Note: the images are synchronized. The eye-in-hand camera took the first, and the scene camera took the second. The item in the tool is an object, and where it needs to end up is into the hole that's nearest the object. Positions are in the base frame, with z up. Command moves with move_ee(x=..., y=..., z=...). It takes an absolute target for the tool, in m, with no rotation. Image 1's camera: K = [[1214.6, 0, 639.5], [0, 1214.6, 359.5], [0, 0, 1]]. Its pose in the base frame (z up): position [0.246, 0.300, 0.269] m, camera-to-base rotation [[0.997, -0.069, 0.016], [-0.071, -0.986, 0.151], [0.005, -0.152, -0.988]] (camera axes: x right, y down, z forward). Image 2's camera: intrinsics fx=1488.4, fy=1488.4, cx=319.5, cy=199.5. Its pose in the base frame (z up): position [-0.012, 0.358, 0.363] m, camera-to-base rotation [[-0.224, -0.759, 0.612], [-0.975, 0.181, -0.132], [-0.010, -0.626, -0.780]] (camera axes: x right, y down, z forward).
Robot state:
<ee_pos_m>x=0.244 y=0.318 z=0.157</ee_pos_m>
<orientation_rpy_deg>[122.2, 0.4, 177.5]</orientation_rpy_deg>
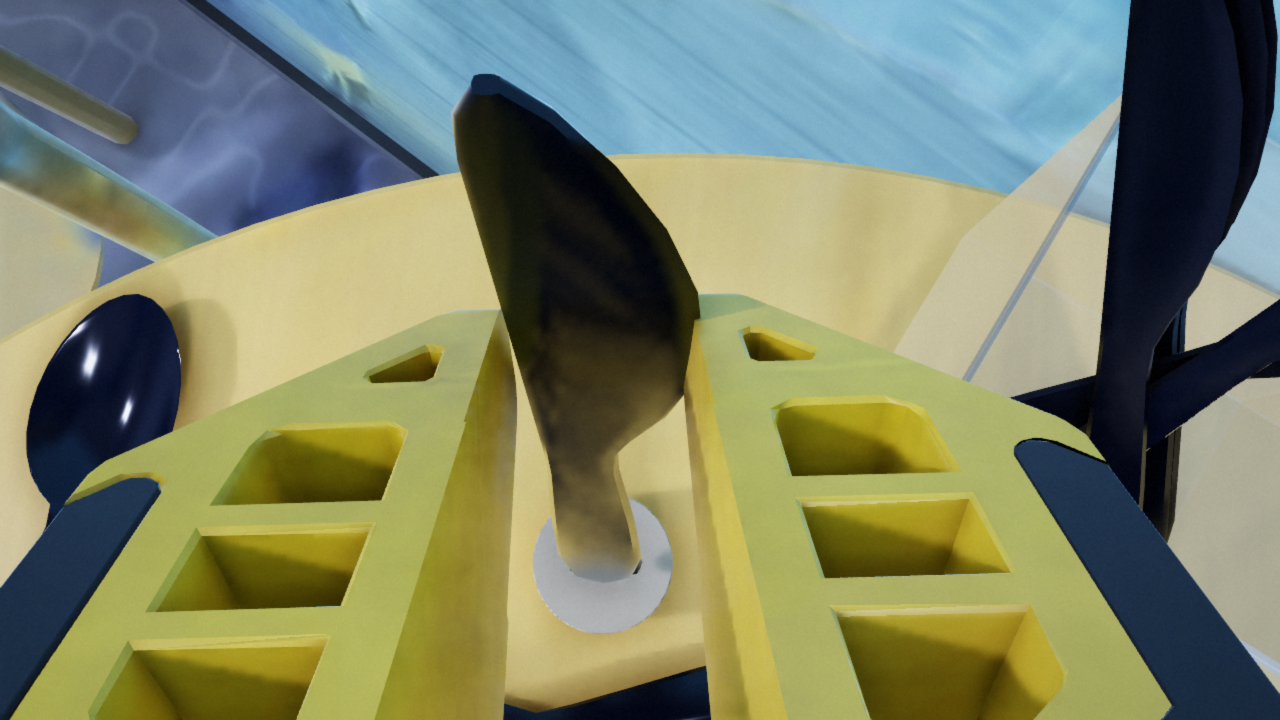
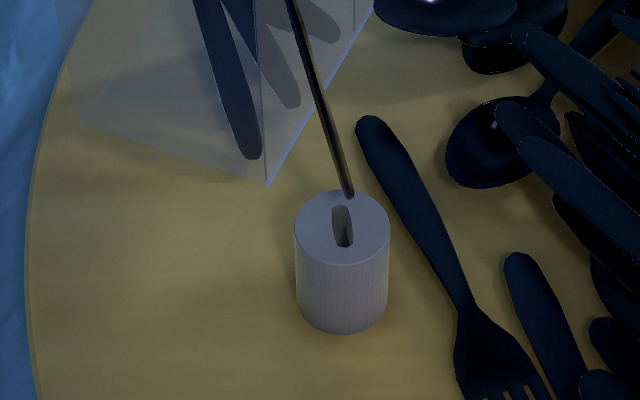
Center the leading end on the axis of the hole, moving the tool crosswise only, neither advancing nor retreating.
move_ee(x=0.244, y=0.320, z=0.157)
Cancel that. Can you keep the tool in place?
move_ee(x=0.244, y=0.318, z=0.157)
